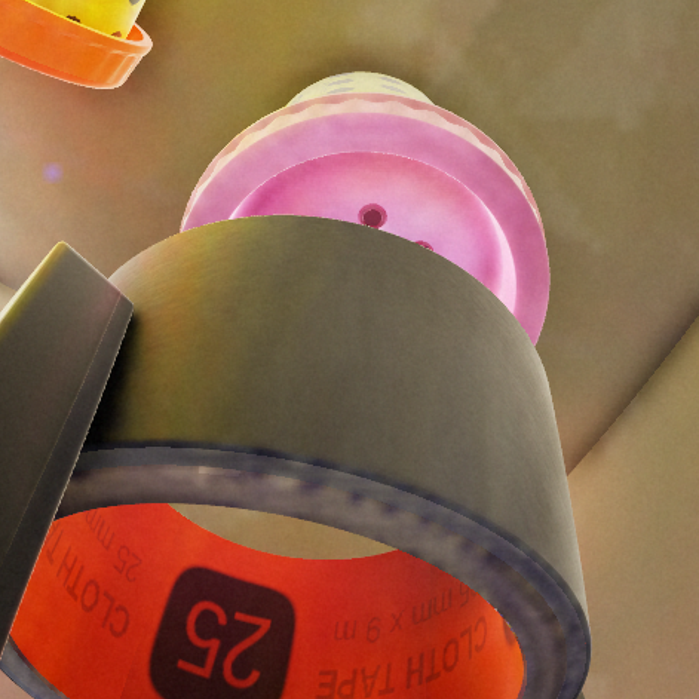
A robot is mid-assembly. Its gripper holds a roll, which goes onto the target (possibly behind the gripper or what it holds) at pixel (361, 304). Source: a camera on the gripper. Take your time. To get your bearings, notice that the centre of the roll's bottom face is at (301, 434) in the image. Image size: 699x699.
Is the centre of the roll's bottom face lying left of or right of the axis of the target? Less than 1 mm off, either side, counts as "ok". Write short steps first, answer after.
Leading end at (301, 434), target at (361, 304)
Gap along the axis ≈ 30.8 mm
Pushed straight on, it lands at (319, 281)
Its miss has a component of 43.4 px left
Scale that way ≈ 7.81 px/mm
Offset = 43.4 / 7.81 = 5.6 mm
Answer: left
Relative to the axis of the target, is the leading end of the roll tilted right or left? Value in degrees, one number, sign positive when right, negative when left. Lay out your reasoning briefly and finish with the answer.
Leading end at (301, 434)
20 mm back along its center line: (264, 610)
If it were straight, that would be at (280, 601)
The difference has a component of 16.1 px left
At about 13.65 px/mm, that's 16.1 / 13.65 = 1.2 mm
Its back end leans asin(1.2 / 20) = 3° that way, so its leading end points right
Answer: 3
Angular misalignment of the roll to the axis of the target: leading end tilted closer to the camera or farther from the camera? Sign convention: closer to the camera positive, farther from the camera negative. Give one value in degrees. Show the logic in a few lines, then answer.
If it were straight, the roll would be seen about 39° from end-on
It's seen about 43° from end-on
Its back end leans 43 - 39 = 4° farther from the camera, so its leading end points closer to the camera
Answer: 4
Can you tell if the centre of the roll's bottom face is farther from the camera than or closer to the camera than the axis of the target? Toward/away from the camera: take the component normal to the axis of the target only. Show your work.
Leading end at (301, 434), target at (361, 304)
Gap along the axis ≈ 30.8 mm
Pushed straight on, it lands at (319, 281)
Its miss has a component of 20.5 px closer to the camera
Scale that way ≈ 6.88 px/mm
Offset = 20.5 / 6.88 = 3.0 mm
Answer: closer
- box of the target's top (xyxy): [171, 117, 550, 452]
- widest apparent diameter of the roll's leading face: 487 px
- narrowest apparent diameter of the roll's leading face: 363 px
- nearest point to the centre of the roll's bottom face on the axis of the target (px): (358, 461)
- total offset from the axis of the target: 6.3 mm
